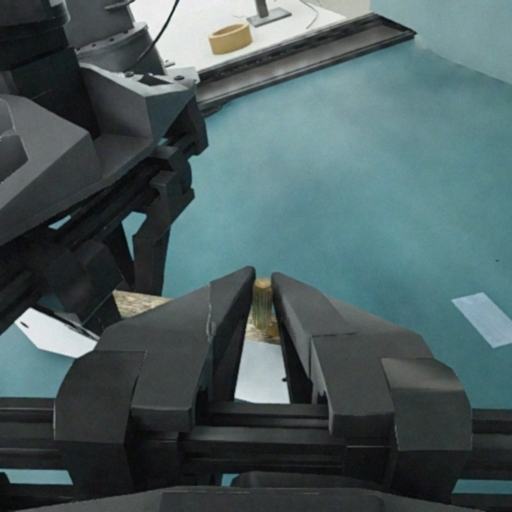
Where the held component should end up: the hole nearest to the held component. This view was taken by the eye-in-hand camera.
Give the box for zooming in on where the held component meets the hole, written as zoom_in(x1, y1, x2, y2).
zoom_in(230, 260, 330, 360)
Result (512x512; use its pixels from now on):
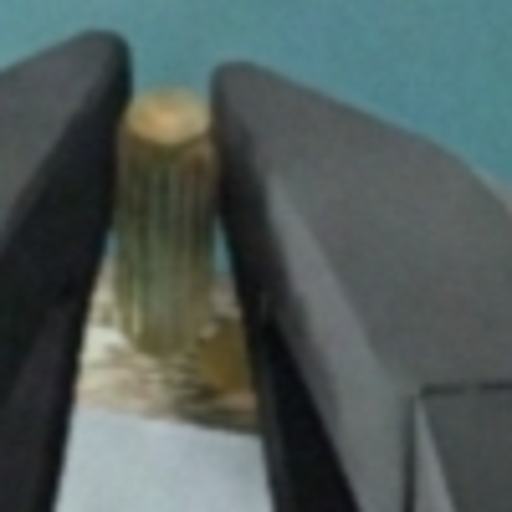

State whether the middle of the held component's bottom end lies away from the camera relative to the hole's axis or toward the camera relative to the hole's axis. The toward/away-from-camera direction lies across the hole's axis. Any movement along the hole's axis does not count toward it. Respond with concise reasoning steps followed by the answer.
Lower end at (161, 333), hole at (247, 353)
Gap along the axis ≈ 1.5 mm
Pushed straight in, it lands at (166, 345)
Its miss has a component of 35.7 px away from the camera
Scale that way ≈ 9.2 px/mm
Offset = 35.7 / 9.2 = 3.9 mm
=> away

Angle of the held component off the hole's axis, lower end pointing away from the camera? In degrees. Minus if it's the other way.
6

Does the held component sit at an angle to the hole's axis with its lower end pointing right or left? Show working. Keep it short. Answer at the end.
Lower end at (161, 333)
20 mm back along its center line: (167, 158)
If it were straight, that would be at (95, 159)
The difference has a component of 68.6 px right
At about 13.32 px/mm, that's 68.6 / 13.32 = 5.2 mm
Its upper end leans asin(5.2 / 20) = 15° that way, so its lower end points left
=> left
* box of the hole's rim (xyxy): [197, 315, 296, 393]
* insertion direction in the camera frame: [0.26, 0.75, 0.60]
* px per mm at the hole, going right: 12.5
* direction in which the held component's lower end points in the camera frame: [-0.02, 0.76, 0.65]
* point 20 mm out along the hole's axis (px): (186, 179)
